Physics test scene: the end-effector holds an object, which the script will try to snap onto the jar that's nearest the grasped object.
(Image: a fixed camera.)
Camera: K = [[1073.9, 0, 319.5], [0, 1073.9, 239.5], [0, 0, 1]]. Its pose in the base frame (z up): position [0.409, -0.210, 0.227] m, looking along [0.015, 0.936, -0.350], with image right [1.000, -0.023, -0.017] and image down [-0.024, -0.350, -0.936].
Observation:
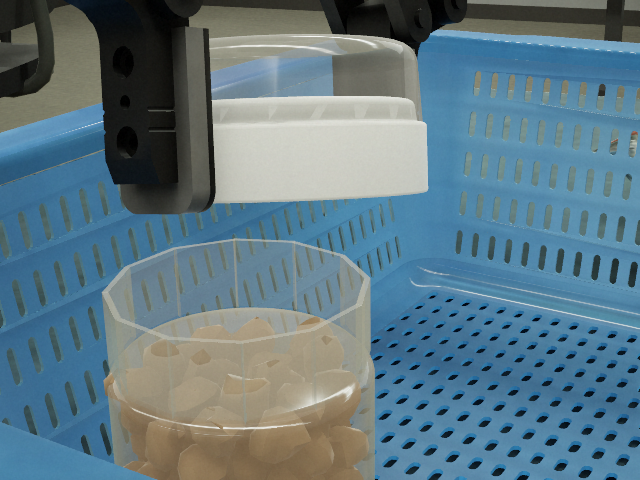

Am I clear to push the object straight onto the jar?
Not yet. Tilt the object's upper end 16° toward the viewer, pivoting on its leading end. Move the object 11.4 mm to the left and 12.4 mm toward the viewer. Then push it straight on.
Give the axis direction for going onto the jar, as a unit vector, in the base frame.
[0.00, 0.00, -1.00]
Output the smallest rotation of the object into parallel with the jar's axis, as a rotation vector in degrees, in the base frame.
[16, 1, 0]
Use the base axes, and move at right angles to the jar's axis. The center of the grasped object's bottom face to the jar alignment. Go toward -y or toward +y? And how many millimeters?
12.8 mm -y
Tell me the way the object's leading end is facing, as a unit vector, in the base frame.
[0.01, -0.28, -0.96]
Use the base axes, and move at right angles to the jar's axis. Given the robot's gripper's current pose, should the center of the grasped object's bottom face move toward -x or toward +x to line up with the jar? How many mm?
10.9 mm -x
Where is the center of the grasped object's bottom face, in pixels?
(283, 195)
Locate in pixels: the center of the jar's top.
(237, 284)
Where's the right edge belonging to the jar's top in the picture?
(370, 279)
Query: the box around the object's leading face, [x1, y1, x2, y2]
[137, 189, 427, 203]
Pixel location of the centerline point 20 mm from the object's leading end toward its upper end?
(280, 110)
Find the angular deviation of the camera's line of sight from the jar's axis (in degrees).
67
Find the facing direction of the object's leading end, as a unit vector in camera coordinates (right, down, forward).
[0.03, 1.00, 0.08]
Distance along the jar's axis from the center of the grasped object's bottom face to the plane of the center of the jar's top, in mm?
17.3 mm
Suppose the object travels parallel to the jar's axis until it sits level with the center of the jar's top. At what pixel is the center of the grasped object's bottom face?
(285, 263)
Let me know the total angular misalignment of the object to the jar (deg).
16
